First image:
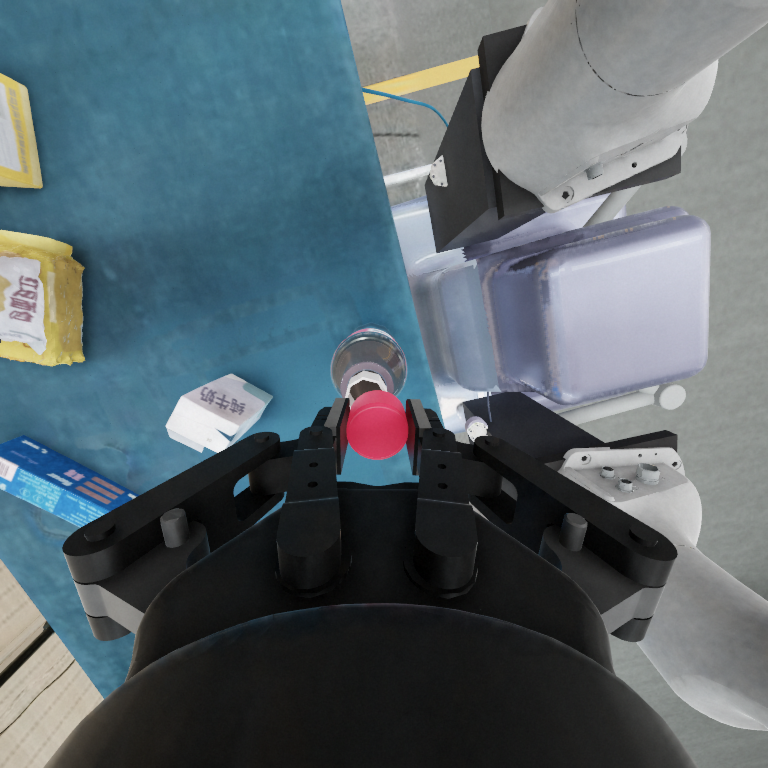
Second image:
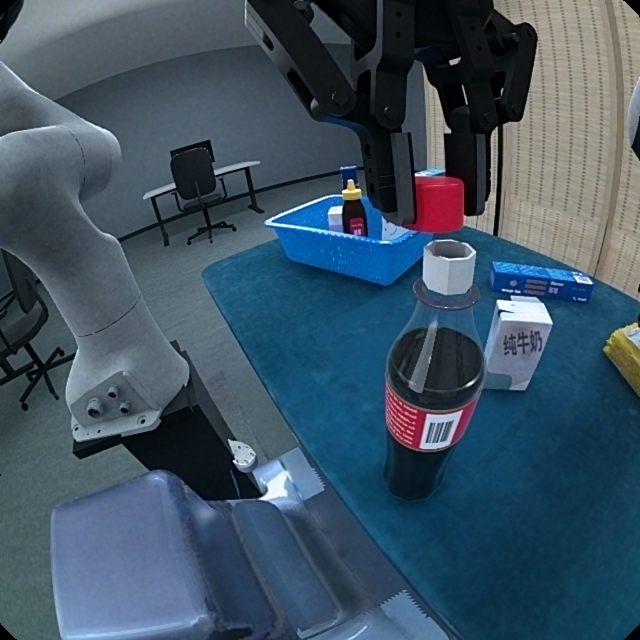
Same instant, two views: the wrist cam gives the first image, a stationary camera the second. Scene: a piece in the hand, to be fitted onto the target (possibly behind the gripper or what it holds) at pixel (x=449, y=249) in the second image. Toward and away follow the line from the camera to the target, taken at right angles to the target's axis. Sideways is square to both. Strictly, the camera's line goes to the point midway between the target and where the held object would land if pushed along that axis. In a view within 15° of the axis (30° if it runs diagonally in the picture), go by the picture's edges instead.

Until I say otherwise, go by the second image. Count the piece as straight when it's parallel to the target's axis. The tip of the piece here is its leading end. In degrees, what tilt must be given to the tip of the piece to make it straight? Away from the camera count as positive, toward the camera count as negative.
+2°
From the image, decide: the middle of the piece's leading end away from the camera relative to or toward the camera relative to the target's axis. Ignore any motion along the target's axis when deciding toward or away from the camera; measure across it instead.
Away
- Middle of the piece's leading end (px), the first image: (377, 416)
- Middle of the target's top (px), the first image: (365, 398)
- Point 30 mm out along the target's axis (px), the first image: (363, 416)
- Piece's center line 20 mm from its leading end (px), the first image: (377, 433)
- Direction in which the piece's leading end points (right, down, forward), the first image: [-0.02, -0.29, 0.96]
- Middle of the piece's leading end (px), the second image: (431, 222)
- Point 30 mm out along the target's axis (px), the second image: (452, 185)
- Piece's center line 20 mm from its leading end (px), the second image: (429, 179)
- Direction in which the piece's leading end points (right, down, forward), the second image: [0.15, 0.83, 0.54]
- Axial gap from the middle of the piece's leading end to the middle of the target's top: 11.6 mm
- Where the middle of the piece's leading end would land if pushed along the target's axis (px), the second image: (430, 246)
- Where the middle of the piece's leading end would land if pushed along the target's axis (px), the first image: (377, 409)
